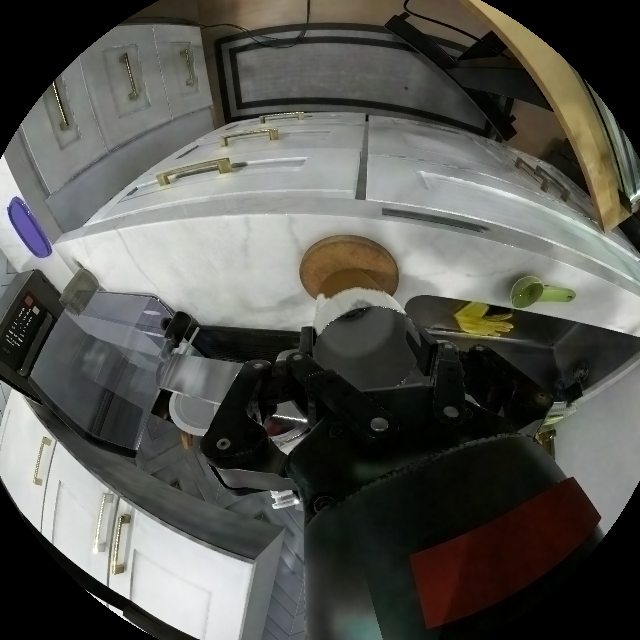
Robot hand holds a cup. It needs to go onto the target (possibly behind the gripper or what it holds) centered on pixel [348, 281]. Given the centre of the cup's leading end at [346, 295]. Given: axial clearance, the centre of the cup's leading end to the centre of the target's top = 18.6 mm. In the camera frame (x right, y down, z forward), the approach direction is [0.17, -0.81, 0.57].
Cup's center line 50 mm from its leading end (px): [355, 320]
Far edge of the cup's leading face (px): [345, 317]
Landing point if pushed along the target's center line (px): [348, 281]

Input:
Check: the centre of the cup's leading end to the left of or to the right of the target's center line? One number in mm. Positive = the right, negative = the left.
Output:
+0.1

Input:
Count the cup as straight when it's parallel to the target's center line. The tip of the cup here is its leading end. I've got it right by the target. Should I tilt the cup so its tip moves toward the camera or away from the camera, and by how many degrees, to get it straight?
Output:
Tip toward the camera, 27.5°

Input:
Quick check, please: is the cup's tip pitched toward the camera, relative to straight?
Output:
No

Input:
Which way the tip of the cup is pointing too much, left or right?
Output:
It points too much to the left.
